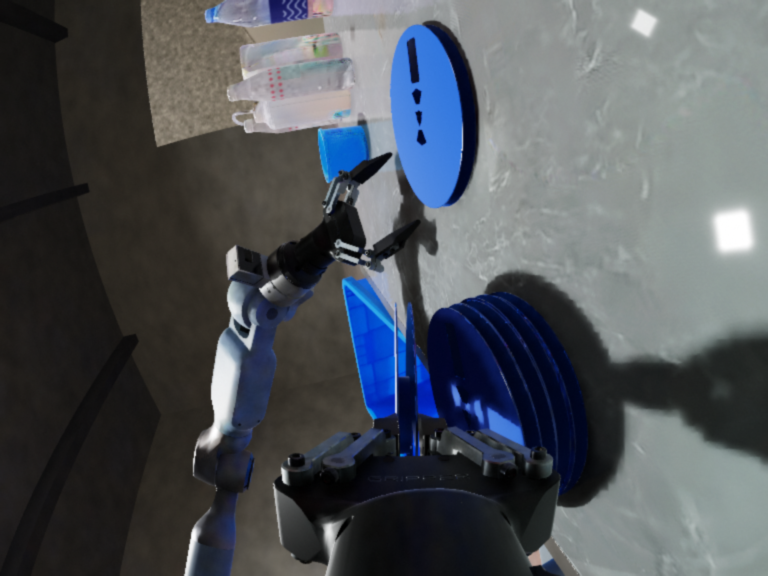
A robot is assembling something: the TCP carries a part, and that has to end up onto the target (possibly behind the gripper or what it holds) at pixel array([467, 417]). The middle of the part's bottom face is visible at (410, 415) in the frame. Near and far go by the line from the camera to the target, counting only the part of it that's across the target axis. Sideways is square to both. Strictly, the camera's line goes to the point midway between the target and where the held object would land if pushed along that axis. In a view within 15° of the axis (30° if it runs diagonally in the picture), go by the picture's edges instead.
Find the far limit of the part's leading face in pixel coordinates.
(406, 421)
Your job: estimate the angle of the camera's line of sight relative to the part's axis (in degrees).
87 deg
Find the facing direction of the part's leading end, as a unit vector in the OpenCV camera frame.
[1.00, -0.01, -0.02]
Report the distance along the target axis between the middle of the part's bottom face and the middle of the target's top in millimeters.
40.7 mm
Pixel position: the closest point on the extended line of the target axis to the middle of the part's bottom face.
(418, 433)
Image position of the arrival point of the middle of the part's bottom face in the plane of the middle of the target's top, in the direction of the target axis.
(458, 400)
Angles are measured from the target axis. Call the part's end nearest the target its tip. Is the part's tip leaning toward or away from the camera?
It's leaning toward the camera.
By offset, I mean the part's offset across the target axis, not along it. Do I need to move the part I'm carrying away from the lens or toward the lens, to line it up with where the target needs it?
I need to move it toward the lens.
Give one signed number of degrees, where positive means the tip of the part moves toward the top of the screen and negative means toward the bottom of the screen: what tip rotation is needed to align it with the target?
16
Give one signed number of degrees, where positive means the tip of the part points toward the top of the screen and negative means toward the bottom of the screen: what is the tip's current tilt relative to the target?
-16
